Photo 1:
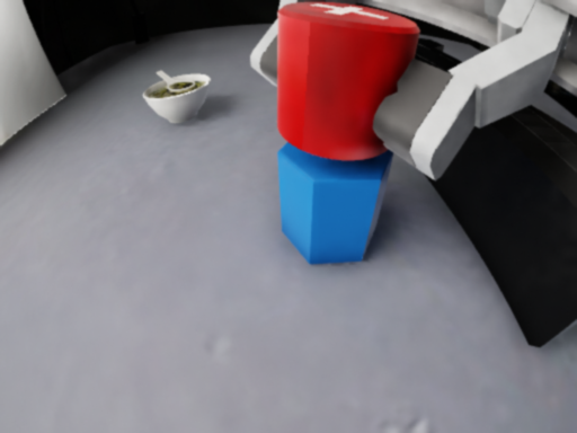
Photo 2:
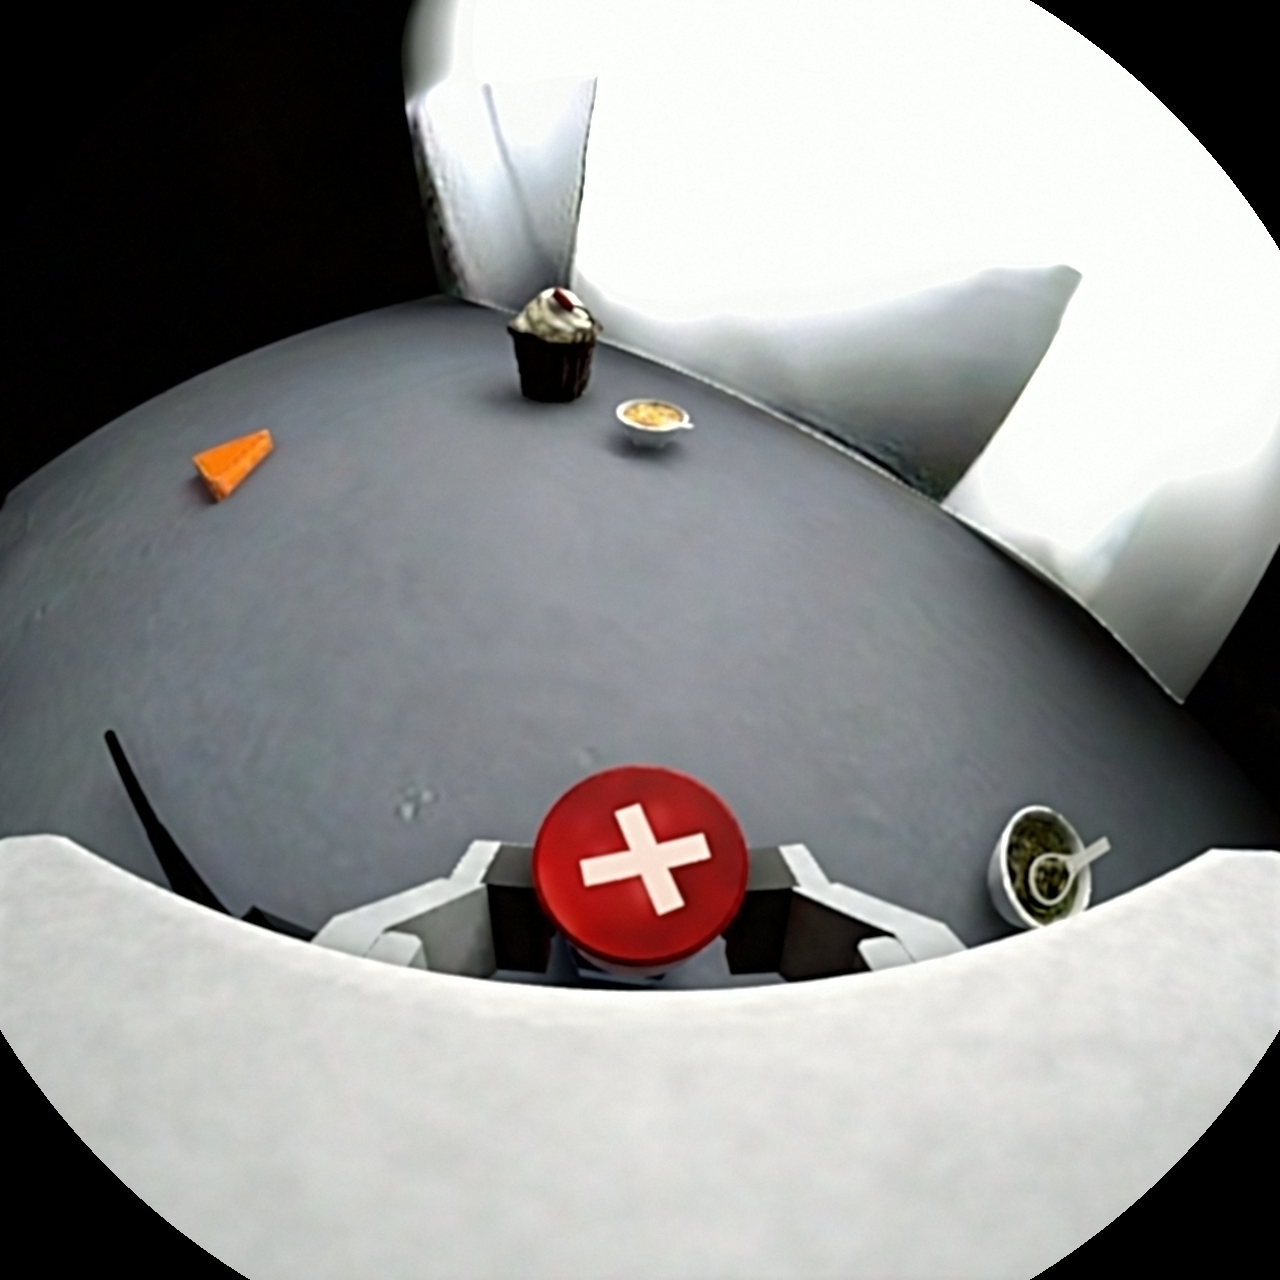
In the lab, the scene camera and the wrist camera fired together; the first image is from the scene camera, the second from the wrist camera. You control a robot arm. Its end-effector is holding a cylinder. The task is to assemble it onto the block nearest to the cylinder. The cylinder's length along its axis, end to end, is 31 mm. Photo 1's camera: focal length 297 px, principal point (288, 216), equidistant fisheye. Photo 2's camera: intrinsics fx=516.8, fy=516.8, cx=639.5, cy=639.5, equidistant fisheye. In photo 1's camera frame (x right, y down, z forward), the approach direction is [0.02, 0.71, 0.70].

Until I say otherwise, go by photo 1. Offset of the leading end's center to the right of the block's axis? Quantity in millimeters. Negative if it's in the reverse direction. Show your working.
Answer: Leading end at (335, 127), block at (337, 148)
Gap along the axis ≈ 6.1 mm
Pushed straight on, it lands at (334, 147)
Its miss has a component of 3.6 px to the left
Scale that way ≈ 3.64 px/mm
Offset = 3.6 / 3.64 = 1.0 mm
So: -1.0
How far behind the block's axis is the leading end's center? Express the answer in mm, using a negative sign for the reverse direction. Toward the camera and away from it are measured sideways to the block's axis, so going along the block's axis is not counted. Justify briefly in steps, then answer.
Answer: Leading end at (335, 127), block at (337, 148)
Gap along the axis ≈ 6.1 mm
Pushed straight on, it lands at (334, 147)
Its miss has a component of 1.0 px away from the viewer
Scale that way ≈ 1.86 px/mm
Offset = 1.0 / 1.86 = 0.5 mm
So: 0.5
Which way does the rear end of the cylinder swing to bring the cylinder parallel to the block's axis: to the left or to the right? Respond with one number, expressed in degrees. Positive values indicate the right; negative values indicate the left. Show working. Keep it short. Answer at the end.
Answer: Leading end at (335, 127)
30 mm back along its center line: (349, 14)
If it were straight, that would be at (341, 13)
The difference has a component of 8.1 px to the right
At about 4.58 px/mm, that's 8.1 / 4.58 = 1.8 mm
Its rear end leans asin(1.8 / 30) = 3° that way, so its leading end points to the left
So: -3
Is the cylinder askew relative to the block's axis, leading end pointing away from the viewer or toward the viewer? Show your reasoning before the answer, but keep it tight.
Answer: If it were straight, the cylinder would be seen about 63° from end-on
It's seen about 60° from end-on
Its rear end leans 63 - 60 = 3° toward the viewer, so its leading end points away from the viewer
So: away
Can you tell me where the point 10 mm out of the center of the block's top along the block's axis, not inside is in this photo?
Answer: (340, 115)
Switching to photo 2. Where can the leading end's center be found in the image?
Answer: (638, 901)
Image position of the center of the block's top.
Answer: (629, 907)
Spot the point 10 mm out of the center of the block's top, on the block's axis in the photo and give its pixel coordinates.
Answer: (634, 898)
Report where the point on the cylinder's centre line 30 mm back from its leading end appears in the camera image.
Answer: (640, 860)
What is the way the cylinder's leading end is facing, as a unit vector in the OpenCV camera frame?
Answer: [-0.02, 0.65, 0.76]
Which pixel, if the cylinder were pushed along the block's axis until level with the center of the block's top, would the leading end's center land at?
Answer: (635, 906)
